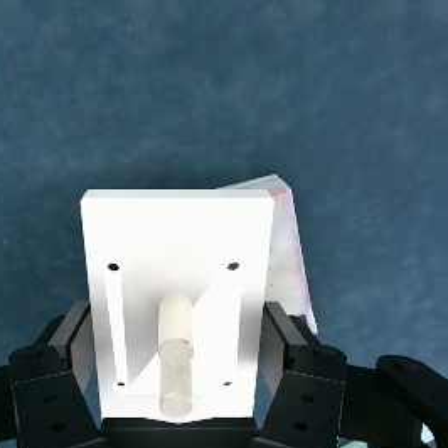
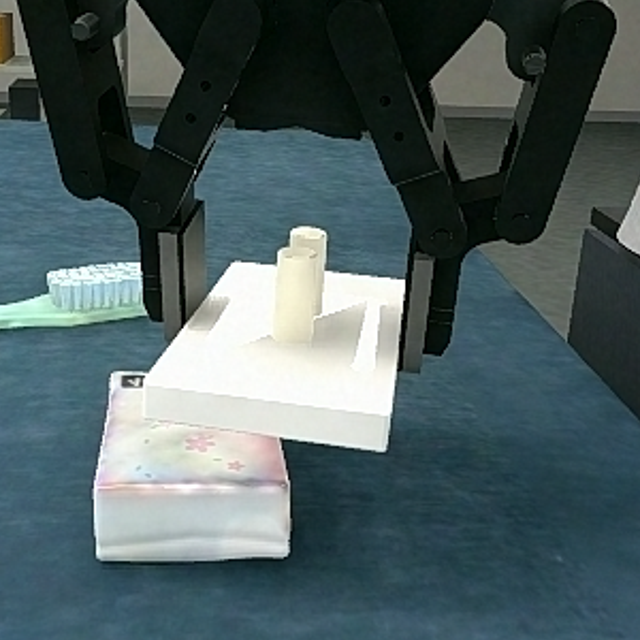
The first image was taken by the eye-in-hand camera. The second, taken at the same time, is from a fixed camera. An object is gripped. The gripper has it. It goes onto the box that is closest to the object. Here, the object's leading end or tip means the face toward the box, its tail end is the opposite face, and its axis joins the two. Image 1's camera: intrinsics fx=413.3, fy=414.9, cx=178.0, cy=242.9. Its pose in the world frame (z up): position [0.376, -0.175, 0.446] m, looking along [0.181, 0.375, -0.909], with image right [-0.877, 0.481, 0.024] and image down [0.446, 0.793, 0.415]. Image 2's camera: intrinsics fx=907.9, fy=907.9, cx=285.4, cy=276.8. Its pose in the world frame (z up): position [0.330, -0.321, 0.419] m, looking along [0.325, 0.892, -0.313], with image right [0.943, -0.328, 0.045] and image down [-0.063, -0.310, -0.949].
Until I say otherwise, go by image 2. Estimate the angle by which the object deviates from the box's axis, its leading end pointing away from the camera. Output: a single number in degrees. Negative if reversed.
1
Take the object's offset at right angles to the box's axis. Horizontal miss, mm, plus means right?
30 mm
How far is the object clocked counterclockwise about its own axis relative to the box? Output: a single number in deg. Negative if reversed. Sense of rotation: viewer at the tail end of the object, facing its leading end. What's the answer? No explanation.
-16
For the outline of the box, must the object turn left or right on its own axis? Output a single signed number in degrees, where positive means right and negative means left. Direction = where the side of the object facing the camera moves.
16
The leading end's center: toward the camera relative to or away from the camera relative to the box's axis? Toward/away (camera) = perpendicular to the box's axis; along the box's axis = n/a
toward
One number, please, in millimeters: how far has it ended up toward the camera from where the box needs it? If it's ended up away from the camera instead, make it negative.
+6 mm
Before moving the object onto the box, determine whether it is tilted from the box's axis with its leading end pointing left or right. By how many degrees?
1° left
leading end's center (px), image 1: [177, 316]
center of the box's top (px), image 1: [246, 282]
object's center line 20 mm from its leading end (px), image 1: [177, 351]
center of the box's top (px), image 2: [190, 420]
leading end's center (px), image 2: [294, 355]
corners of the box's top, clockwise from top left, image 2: [111, 369], [267, 369], [290, 483], [89, 486]
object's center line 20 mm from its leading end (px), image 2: [298, 289]
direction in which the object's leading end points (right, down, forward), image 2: [-0.06, 0.95, 0.32]
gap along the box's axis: 0.025 m
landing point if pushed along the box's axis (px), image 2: [290, 432]
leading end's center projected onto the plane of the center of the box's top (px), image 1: [175, 283]
